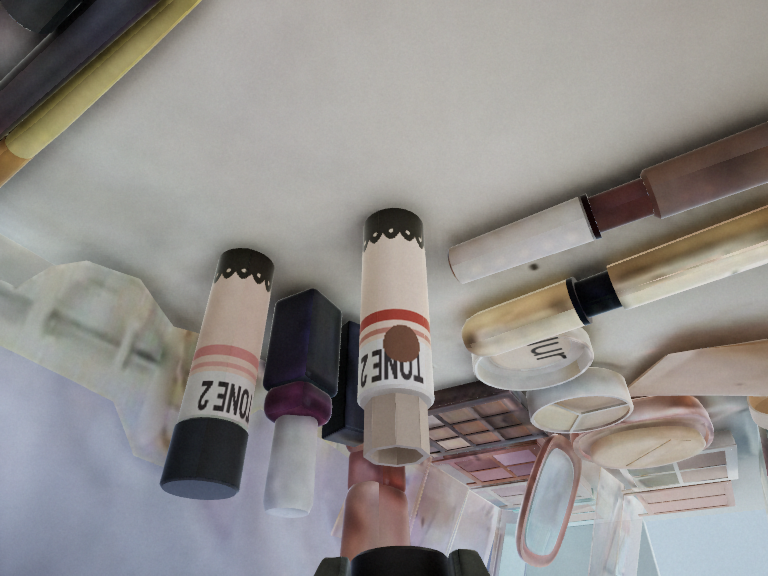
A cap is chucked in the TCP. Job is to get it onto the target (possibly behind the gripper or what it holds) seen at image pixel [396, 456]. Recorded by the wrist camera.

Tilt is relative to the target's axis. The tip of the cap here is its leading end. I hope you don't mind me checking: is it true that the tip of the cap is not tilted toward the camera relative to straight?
Yes

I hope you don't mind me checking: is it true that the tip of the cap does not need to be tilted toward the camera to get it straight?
No

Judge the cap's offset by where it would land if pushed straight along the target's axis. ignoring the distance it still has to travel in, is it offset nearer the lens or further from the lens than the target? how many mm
nearer the lens, 3 mm

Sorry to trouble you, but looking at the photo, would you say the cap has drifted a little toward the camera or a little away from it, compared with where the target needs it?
toward

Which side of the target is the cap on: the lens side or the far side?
the lens side
